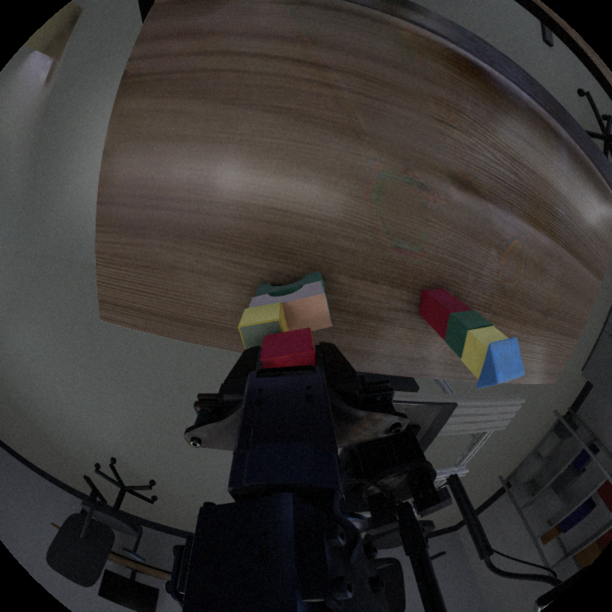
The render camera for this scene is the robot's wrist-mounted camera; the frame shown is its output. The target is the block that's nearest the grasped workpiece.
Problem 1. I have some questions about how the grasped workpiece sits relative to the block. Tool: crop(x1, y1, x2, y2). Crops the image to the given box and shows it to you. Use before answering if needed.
crop(180, 280, 380, 480)
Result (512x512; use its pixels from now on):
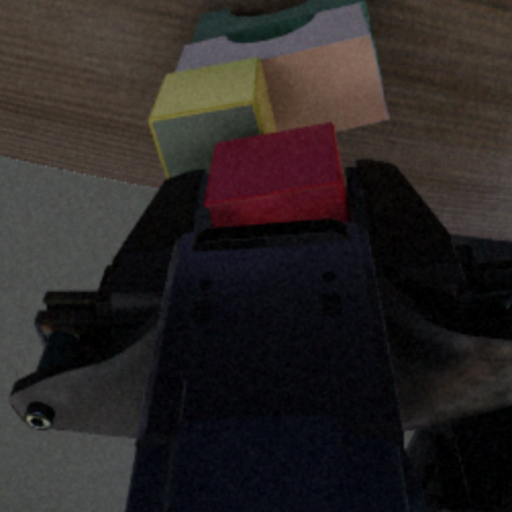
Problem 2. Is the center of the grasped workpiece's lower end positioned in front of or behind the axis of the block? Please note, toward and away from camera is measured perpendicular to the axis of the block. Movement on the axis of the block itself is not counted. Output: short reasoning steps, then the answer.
Leading end at [284, 178], block at [214, 159]
Gap along the axis ≈ 5.2 mm
Pushed straight on, it lands at [284, 168]
Its miss has a component of 3.4 px away from the viewer
Scale that way ≈ 3.21 px/mm
Offset = 3.4 / 3.21 = 1.1 mm
=> Behind
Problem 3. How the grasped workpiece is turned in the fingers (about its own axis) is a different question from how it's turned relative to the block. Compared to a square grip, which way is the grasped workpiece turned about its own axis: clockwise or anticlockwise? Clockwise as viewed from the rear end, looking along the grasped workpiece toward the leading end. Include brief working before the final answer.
Across its leading end, its midline runs from [227, 188] to [342, 168]
Square in the fingers, that would run from [226, 183] to [343, 174]
So it's rolled about 6° anticlockwise
=> Anticlockwise
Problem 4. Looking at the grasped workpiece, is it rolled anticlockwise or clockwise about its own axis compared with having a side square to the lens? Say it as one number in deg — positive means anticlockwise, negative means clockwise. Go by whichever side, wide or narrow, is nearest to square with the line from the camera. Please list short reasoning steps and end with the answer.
Across its leading end, its midline runs from [227, 188] to [342, 168]
Square to the camera, that would run from [225, 178] to [343, 178]
So it's rolled about 11° anticlockwise
=> 11
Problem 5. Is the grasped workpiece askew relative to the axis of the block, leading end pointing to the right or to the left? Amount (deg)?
0°
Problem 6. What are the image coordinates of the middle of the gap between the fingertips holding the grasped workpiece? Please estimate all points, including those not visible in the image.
[285, 202]
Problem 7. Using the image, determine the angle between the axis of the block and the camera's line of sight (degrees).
31°
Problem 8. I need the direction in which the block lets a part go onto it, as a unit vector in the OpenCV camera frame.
[-0.05, -0.39, 0.92]
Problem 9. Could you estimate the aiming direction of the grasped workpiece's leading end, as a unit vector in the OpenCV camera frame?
[-0.05, -0.36, 0.93]
